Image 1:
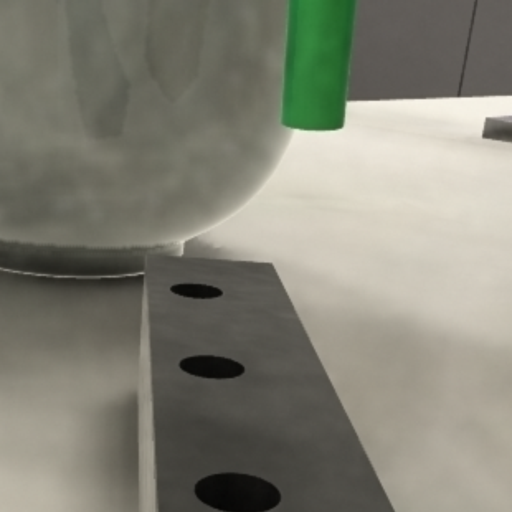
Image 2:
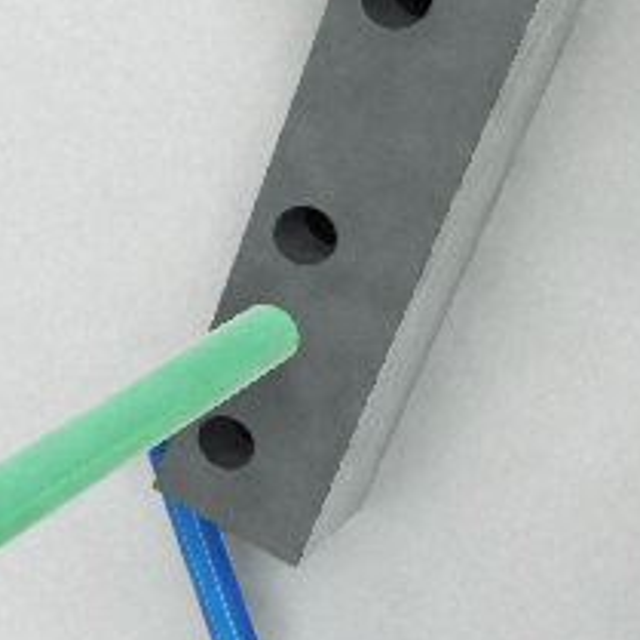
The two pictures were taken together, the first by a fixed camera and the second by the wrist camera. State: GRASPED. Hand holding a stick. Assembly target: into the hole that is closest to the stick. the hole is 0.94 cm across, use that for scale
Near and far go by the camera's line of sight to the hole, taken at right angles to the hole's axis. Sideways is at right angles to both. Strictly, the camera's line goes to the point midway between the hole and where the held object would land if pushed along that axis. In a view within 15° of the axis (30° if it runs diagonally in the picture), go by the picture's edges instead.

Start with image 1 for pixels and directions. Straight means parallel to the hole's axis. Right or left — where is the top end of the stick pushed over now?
It is pushed over to the left.
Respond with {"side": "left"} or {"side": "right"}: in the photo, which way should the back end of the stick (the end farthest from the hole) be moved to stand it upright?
{"side": "right"}
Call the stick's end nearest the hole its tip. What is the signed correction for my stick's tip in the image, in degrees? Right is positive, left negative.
-3°
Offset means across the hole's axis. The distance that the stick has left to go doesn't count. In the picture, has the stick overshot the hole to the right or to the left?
It has overshot to the right.
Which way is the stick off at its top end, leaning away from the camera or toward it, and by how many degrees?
Toward the camera, 5°
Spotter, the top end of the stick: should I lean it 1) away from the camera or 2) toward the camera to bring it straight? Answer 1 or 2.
1
